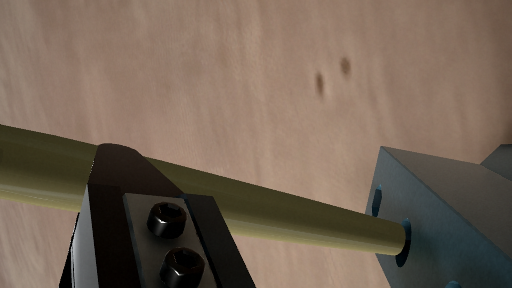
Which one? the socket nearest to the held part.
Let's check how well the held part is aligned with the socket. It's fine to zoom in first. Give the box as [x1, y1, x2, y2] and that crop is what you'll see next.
[260, 78, 470, 288]
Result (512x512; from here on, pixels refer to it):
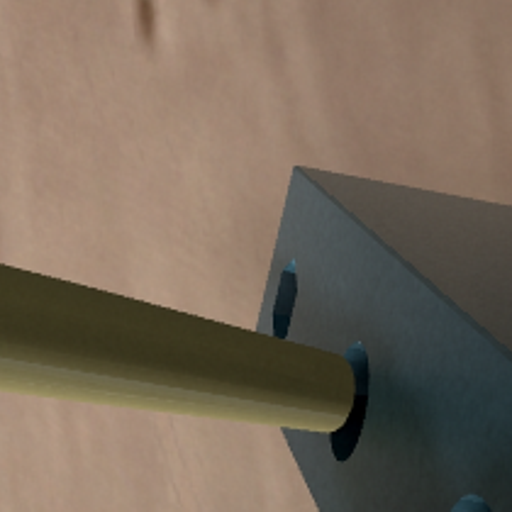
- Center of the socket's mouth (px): [348, 401]
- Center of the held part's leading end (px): [330, 392]
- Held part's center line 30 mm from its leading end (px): [82, 343]
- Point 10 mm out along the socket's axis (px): [256, 383]
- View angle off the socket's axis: 74°
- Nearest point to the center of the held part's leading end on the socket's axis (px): [334, 398]

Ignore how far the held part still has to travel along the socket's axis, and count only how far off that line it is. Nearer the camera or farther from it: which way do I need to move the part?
Nearer the camera.
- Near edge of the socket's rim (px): [367, 405]
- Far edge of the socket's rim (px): [331, 397]
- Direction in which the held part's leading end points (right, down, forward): [0.92, 0.22, 0.31]
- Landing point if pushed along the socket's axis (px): [344, 395]
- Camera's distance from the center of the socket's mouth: 13.8 cm

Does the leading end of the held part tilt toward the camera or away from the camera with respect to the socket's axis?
Away
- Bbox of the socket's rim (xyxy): [329, 341, 369, 461]
